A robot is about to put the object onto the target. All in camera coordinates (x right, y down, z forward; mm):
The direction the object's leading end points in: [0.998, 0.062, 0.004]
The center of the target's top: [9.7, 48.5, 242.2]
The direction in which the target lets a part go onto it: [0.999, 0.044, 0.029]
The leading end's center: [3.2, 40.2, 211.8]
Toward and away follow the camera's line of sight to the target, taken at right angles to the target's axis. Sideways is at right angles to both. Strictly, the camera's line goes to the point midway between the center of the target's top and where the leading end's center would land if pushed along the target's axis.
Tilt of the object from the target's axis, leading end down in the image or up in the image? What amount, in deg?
down, 1°

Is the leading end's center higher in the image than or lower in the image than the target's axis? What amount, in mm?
higher, 2.1 mm

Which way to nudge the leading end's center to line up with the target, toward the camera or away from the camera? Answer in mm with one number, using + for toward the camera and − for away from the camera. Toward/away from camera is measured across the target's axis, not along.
-31.2

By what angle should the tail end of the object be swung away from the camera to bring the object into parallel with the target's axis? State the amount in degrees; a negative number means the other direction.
-1
